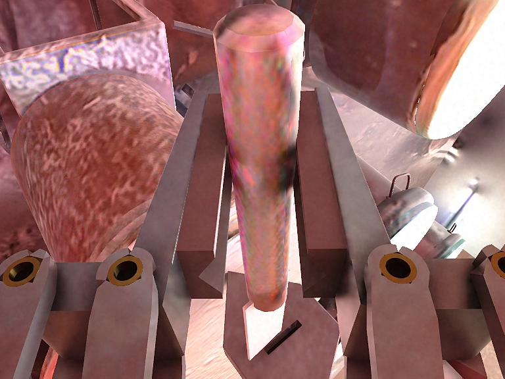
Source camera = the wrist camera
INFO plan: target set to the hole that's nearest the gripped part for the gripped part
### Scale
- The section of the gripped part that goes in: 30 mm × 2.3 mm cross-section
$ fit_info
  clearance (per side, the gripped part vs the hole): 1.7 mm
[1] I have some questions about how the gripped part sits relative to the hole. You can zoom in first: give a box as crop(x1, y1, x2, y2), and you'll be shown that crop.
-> crop(190, 219, 350, 379)
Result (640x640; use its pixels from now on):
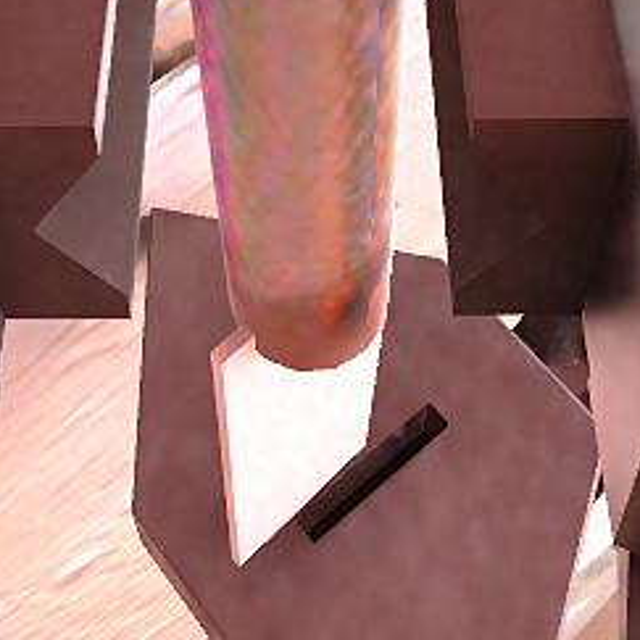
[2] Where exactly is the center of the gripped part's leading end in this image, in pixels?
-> [300, 499]
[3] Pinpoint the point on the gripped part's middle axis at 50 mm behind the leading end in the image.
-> [299, 397]
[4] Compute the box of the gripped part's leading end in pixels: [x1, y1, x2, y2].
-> [231, 435, 366, 567]
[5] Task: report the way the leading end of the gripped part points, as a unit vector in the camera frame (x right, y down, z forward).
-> [0.03, 0.63, 0.78]
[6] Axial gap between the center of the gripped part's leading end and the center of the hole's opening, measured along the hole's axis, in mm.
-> 13 mm
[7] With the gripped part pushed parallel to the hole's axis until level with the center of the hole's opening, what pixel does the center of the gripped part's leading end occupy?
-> [300, 523]
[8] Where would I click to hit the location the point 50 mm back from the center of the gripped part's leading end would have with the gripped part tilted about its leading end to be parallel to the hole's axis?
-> [298, 392]
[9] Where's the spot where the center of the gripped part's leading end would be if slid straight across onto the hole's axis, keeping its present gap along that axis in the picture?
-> [376, 445]
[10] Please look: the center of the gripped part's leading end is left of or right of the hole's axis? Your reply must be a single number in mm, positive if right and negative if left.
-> -13
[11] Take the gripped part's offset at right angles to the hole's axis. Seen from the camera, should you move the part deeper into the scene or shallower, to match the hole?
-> Deeper
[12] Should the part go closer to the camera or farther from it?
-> Farther
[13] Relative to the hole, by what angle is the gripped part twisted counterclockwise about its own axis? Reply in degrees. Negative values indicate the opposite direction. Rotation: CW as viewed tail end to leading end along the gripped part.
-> +3
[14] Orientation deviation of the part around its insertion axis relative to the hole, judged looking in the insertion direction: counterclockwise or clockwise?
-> counterclockwise
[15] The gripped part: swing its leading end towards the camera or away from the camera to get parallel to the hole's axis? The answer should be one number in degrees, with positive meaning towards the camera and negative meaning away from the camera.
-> +1
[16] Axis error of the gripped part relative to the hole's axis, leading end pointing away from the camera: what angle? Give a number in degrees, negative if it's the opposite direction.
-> +1
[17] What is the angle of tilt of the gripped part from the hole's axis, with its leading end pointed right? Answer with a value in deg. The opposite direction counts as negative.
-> 0
